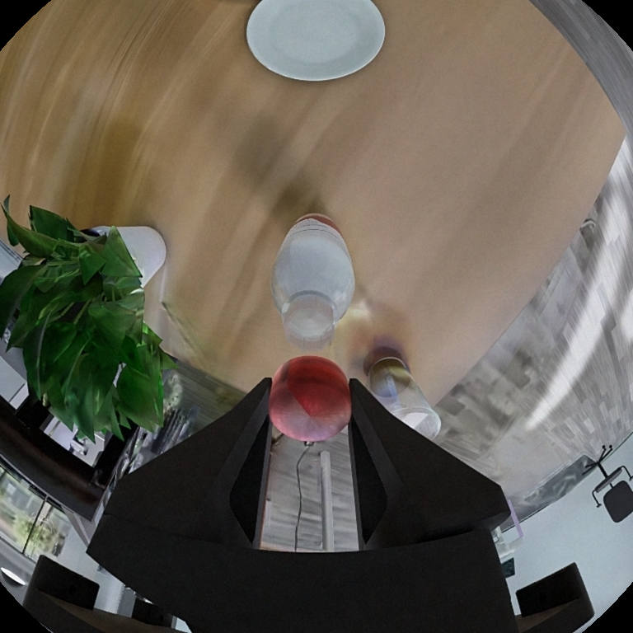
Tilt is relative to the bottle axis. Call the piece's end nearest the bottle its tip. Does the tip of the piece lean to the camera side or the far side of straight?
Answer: It leans to the far side, by 3°.
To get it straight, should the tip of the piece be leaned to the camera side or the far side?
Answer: Lean it 3° to the camera side.
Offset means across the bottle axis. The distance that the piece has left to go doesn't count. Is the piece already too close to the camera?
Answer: No
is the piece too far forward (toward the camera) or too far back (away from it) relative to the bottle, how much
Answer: too far back, 7 mm
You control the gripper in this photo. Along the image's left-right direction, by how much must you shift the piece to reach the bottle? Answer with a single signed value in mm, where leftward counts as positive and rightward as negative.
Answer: +2 mm
